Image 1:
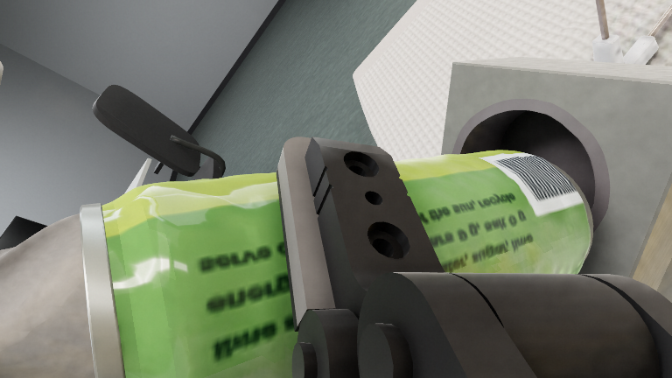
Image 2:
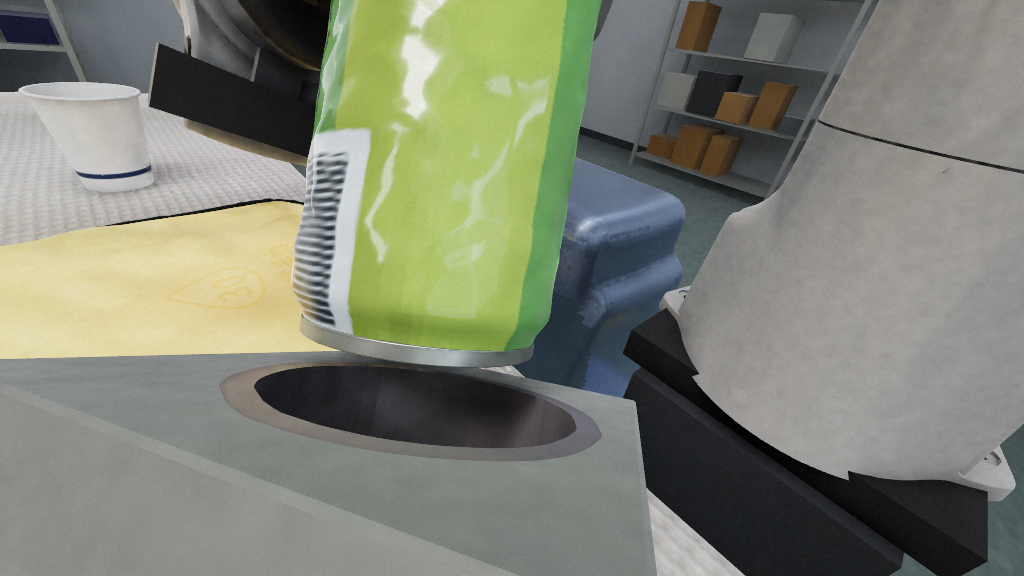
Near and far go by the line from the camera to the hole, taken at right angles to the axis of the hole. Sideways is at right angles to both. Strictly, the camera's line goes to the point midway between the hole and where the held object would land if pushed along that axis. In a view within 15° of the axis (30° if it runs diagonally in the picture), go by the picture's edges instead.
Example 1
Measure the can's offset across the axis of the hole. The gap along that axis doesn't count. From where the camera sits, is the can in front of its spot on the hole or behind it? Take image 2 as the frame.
behind
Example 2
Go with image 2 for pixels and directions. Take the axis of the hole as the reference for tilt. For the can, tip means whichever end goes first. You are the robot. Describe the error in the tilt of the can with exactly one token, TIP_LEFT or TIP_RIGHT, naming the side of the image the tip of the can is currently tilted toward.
TIP_RIGHT
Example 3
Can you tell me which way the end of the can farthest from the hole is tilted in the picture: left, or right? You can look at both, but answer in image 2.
Left
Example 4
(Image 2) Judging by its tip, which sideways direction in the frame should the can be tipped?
Left
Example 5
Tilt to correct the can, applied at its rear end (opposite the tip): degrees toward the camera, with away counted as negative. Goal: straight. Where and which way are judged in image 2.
-7°
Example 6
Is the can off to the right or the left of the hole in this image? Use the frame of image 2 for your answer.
The left
